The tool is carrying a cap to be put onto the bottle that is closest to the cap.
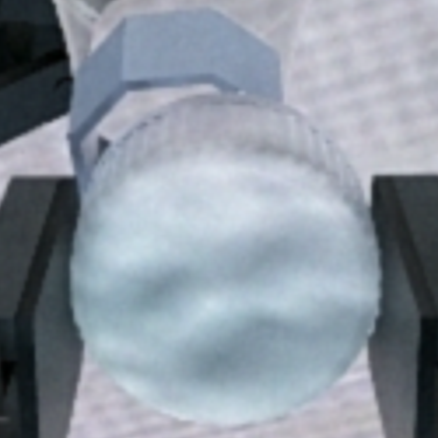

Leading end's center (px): (224, 227)
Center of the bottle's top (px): (179, 164)
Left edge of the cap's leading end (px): (82, 226)
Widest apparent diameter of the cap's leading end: 286 px
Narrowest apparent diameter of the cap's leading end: 261 px
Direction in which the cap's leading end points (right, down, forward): [0.07, -0.36, 0.93]
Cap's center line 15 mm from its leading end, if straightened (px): (226, 322)
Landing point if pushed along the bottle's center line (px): (223, 180)

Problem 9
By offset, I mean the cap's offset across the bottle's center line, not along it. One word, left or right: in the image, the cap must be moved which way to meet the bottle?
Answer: left

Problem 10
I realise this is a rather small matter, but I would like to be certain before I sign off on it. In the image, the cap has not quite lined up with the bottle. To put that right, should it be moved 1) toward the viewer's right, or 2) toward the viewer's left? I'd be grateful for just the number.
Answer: 2

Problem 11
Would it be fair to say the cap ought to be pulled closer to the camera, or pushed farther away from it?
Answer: pulled

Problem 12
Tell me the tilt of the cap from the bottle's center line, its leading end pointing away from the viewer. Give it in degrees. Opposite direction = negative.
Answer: 17

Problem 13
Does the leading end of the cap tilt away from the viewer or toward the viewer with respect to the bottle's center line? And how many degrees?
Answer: Away, 17°

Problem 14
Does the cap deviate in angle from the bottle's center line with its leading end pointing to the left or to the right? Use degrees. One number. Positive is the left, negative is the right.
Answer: -1
